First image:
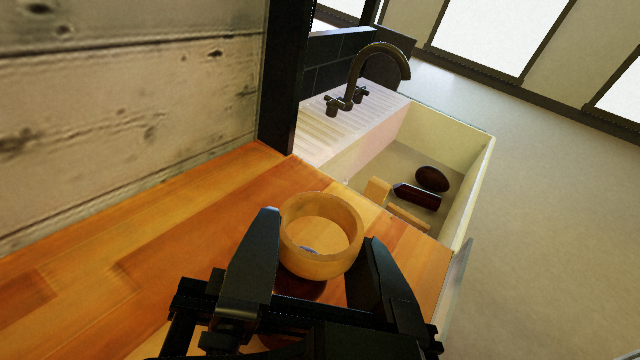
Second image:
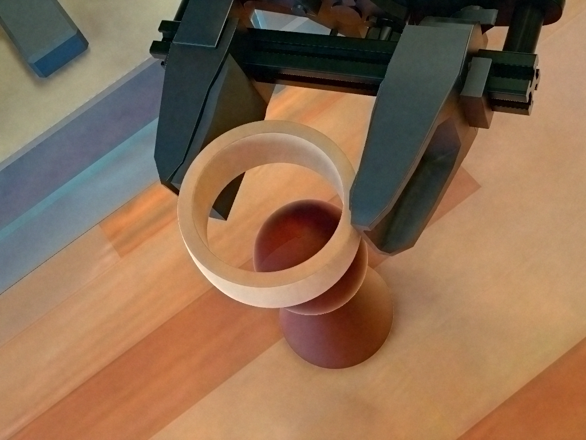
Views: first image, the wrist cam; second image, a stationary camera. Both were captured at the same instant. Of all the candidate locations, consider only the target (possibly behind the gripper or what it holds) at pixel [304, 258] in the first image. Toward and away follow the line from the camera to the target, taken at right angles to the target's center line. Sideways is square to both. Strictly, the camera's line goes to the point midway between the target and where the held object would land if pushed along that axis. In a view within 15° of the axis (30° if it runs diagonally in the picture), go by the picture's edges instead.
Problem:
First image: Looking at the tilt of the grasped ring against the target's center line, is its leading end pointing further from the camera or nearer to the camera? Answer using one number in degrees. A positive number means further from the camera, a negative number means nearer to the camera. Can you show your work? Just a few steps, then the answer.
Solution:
If it were straight, the grasped ring would be seen about 40° from end-on
It's seen about 37° from end-on
Its tail end leans 40 - 37 = 3° nearer to the camera, so its leading end points further from the camera
So: +3
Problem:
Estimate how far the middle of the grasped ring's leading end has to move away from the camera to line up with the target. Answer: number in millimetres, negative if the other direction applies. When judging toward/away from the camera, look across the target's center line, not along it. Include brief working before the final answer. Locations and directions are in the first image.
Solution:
The first image: leading end at (315, 242), target at (304, 258)
The second image: leading end at (276, 226), target at (300, 235)
Let g be the gap along the axis, d the offset away from the first image's camera, and s the offset to the right in the first image
s ≈ 2.7 mm
In the first image it looks 8.6 mm out along the axis: 0.59 g + 0.81 d - 0.01 s = 8.6
In the second image it looks 4.4 mm out along the axis: 0.39 g - 0.51 d + 0.77 s = 4.4
Solving: g = 10.2 mm, d = 3.2 mm
So: -3.2
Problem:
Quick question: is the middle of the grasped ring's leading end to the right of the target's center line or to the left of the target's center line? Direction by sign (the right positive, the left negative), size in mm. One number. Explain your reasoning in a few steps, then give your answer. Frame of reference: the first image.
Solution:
Leading end at (315, 242), target at (304, 258)
Gap along the axis ≈ 10.2 mm
Pushed straight on, it lands at (311, 254)
Its miss has a component of 5.3 px to the right
Scale that way ≈ 1.97 px/mm
Offset = 5.3 / 1.97 = 2.7 mm
So: +2.7
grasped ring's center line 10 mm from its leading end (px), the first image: (319, 229)
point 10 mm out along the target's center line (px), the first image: (308, 246)
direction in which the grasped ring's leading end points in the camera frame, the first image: [-0.16, 0.74, 0.66]
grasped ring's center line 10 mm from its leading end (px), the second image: (270, 209)
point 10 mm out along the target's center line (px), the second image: (293, 220)
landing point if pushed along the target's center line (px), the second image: (284, 241)
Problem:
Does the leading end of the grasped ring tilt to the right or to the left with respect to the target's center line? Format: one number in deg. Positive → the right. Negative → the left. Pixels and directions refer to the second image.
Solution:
-4
